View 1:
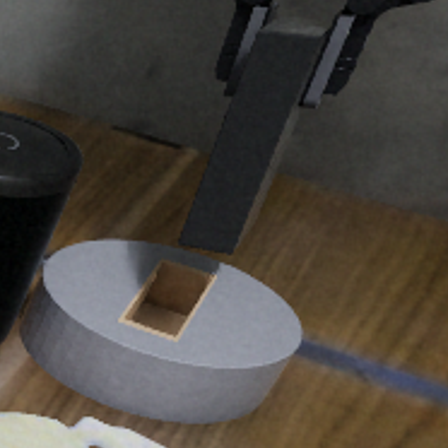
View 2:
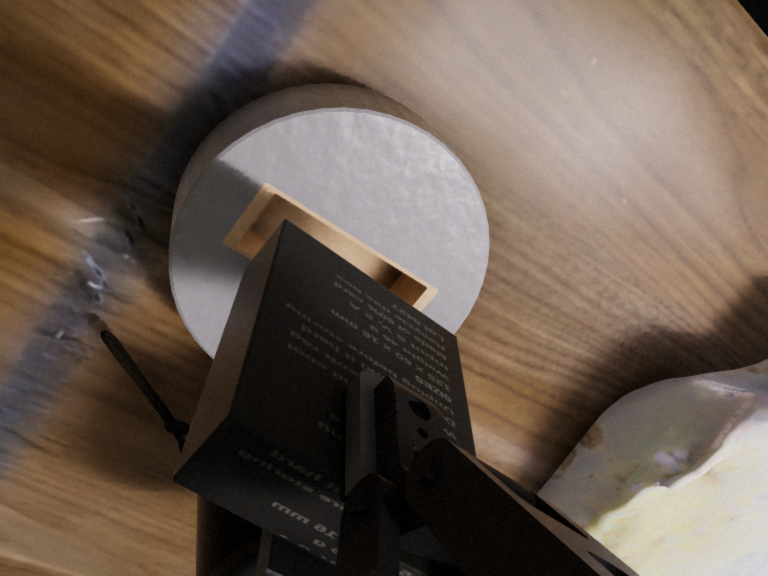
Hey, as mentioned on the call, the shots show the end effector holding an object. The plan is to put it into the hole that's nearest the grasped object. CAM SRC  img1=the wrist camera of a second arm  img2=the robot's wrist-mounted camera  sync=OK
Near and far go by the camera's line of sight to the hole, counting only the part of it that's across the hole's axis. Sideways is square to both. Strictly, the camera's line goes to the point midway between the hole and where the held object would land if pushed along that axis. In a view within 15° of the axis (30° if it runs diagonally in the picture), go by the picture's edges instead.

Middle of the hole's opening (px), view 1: (169, 298)
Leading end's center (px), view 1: (217, 233)
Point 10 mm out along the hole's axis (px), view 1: (178, 280)
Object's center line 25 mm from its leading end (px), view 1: (237, 180)
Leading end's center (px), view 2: (354, 303)
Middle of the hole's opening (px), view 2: (336, 267)
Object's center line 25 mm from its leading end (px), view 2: (351, 347)
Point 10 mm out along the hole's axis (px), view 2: (340, 280)
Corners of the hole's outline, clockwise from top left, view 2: (274, 192), (427, 287), (389, 333), (235, 246)
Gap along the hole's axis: 36.2 mm
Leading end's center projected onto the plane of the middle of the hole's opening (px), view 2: (337, 253)
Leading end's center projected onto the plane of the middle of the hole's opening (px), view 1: (181, 299)
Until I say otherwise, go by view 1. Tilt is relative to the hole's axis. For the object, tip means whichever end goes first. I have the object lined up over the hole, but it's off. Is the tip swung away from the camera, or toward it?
Toward the camera.
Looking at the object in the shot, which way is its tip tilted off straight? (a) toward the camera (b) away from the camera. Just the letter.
a
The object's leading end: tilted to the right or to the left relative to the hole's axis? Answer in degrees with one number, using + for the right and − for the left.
7
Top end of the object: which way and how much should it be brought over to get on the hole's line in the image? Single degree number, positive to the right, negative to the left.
7°
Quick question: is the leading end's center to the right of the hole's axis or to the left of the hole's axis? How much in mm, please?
Right, 5.1 mm
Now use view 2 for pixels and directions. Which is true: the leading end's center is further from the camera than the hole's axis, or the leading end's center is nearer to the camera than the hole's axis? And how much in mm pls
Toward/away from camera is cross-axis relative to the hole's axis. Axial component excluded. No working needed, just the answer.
Nearer, 5.6 mm
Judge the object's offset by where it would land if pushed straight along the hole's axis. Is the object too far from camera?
No
